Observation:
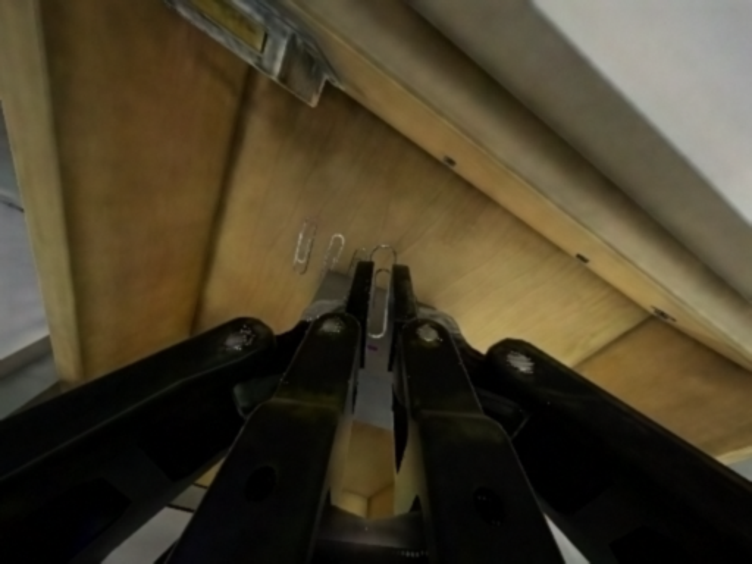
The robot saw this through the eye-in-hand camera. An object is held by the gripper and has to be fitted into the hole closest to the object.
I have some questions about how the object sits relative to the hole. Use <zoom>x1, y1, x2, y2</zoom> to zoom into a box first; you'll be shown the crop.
<zoom>290, 270, 440, 420</zoom>
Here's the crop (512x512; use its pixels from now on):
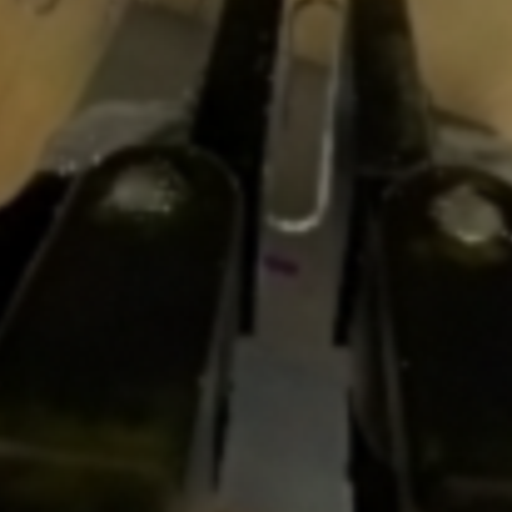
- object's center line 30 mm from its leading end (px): (306,49)
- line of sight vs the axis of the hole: 47°

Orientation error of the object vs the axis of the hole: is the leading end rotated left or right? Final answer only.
right
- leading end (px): (289,229)
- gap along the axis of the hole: 14.4 mm
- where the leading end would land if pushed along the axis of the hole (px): (255,294)
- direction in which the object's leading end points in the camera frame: [-0.08, 0.88, 0.48]

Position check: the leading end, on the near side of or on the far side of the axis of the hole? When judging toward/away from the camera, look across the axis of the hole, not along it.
near side

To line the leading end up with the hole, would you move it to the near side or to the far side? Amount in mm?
far side, 7.2 mm
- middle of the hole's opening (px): (264,261)
